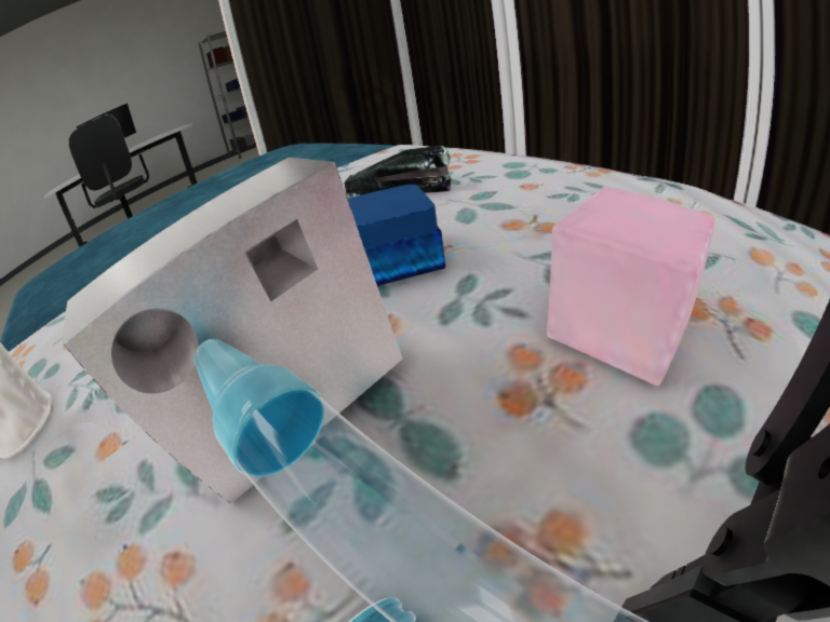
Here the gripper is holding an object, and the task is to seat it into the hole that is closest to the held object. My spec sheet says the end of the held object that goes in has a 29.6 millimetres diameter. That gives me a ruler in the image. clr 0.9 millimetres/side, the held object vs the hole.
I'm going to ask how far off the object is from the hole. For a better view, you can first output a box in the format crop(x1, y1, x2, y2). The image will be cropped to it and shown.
crop(10, 200, 410, 600)
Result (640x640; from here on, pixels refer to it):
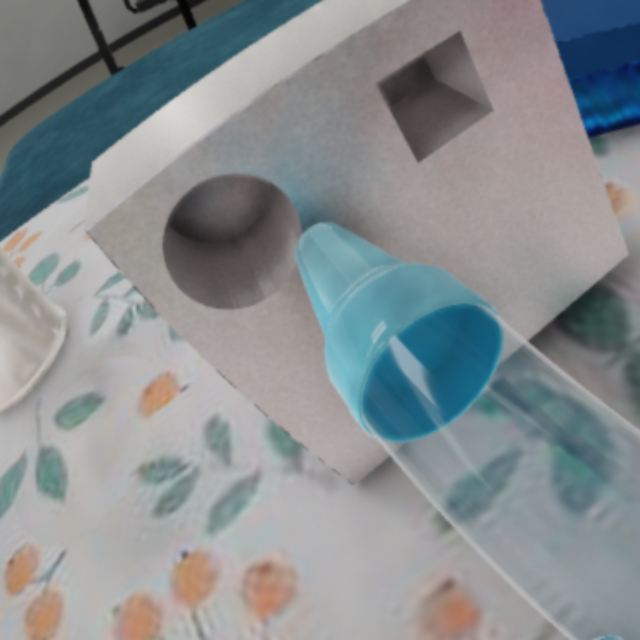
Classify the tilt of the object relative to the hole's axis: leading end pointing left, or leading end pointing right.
left
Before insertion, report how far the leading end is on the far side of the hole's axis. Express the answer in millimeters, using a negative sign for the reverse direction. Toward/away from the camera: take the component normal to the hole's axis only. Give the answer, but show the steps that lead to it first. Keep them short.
Leading end at [319, 245], hole at [233, 244]
Gap along the axis ≈ 3.7 mm
Pushed straight in, it lands at [314, 238]
Its miss has a component of 33.6 px farther from the camera
Scale that way ≈ 4.09 px/mm
Offset = 33.6 / 4.09 = 8.2 mm
Final answer: 8.2
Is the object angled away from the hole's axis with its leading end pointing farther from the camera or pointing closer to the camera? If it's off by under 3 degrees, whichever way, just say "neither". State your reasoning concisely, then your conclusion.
Leading end at [319, 245]
50 mm back along its center line: [450, 391]
If it were straight, that would be at [416, 383]
The difference has a component of 27.5 px farther from the camera
At about 4.26 px/mm, that's 27.5 / 4.26 = 6.5 mm
Its rear end leans asin(6.5 / 50) = 7° that way, so its leading end points closer to the camera
Final answer: closer
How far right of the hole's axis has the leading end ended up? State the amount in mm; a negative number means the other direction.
16.8
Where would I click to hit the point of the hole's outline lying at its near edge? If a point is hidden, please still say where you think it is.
[201, 182]
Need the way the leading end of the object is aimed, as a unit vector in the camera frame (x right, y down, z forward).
[-0.75, -0.41, 0.51]
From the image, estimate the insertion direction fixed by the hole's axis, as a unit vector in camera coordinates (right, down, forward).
[-0.68, -0.35, 0.64]
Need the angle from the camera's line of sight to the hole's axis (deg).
28 degrees
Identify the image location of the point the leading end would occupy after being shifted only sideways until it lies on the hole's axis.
[236, 252]
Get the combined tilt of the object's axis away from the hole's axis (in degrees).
9 degrees
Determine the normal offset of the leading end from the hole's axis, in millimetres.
18.7 mm
